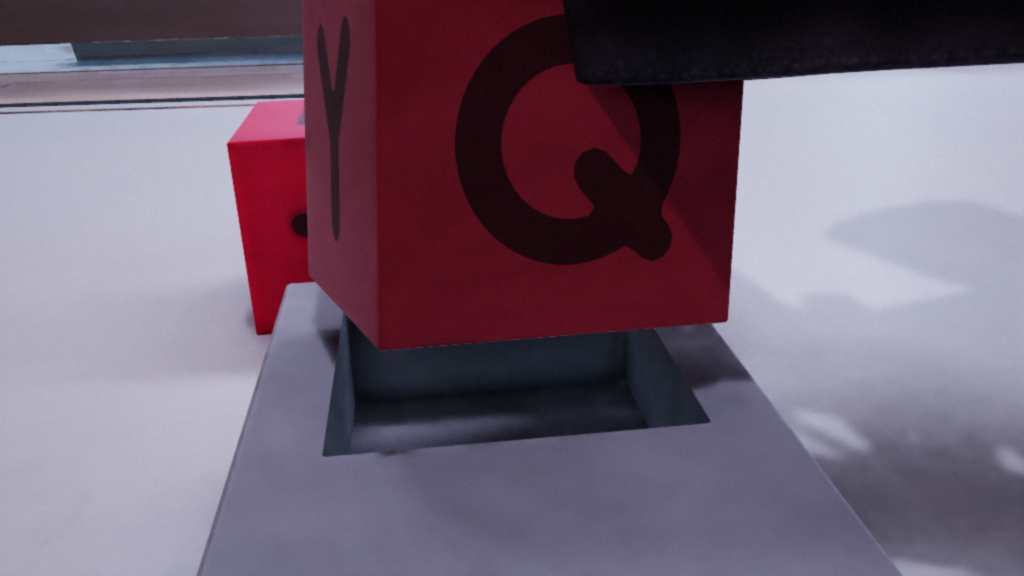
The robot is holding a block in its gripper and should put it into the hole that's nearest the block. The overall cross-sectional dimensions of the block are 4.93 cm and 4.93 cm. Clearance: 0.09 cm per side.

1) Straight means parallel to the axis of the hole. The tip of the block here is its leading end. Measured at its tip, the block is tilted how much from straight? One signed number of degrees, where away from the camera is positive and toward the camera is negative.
-10°
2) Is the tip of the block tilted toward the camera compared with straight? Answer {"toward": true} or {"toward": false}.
{"toward": true}
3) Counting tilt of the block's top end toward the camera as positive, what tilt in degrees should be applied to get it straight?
10°
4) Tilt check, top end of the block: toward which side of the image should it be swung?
Left
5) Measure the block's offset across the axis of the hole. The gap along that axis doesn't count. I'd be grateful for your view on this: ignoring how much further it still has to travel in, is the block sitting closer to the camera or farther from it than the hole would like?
farther
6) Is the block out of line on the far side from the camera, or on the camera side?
On the far side from the camera, 1 mm.
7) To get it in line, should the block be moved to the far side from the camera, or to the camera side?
To the camera side, 1 mm.
